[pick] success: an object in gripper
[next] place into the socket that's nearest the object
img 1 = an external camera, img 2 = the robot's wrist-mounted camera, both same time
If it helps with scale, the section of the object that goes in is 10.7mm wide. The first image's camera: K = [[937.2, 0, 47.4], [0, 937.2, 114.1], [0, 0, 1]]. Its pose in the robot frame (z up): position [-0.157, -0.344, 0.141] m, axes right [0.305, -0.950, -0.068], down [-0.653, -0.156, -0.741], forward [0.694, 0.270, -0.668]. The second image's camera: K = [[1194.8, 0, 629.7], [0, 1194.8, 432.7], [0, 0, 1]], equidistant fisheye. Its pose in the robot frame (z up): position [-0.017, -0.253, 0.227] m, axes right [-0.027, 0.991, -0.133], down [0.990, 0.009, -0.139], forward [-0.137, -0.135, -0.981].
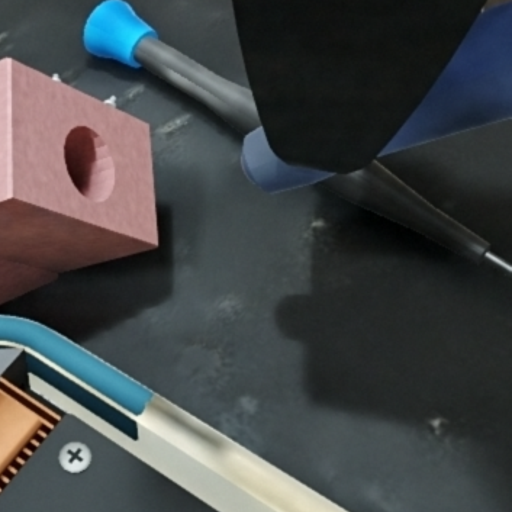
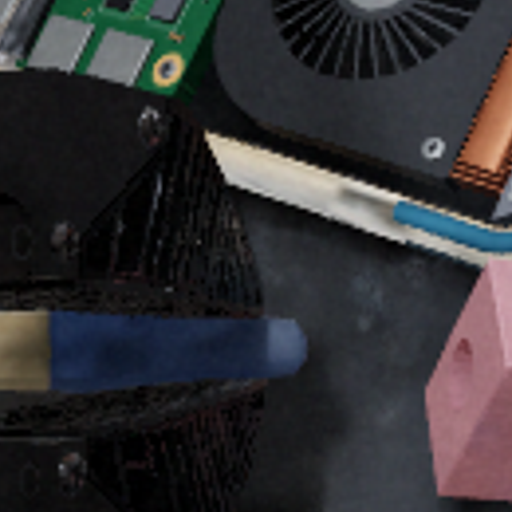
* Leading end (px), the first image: (248, 168)
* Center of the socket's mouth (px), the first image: (90, 163)
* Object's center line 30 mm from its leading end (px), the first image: (447, 86)
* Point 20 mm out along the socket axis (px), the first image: (191, 128)
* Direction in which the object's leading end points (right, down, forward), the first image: [-0.75, 0.39, 0.53]
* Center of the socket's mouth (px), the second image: (460, 376)
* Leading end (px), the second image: (304, 347)
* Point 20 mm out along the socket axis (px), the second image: (347, 364)
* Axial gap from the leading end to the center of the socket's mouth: 26.0 mm
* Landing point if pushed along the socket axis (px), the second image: (447, 363)
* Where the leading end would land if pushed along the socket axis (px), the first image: (111, 210)
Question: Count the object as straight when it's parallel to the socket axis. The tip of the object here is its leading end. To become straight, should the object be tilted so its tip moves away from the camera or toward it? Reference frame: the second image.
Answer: It should be tilted so its tip moves toward the camera.
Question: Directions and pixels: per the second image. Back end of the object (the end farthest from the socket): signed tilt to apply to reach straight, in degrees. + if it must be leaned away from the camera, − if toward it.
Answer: 3°
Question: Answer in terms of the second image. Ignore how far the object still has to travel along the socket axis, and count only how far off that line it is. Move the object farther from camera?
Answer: No
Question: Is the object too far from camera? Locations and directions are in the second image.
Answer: Yes
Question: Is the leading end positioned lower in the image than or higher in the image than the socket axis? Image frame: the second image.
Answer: Higher
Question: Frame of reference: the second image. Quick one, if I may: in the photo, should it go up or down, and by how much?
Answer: Down, 2.0 mm
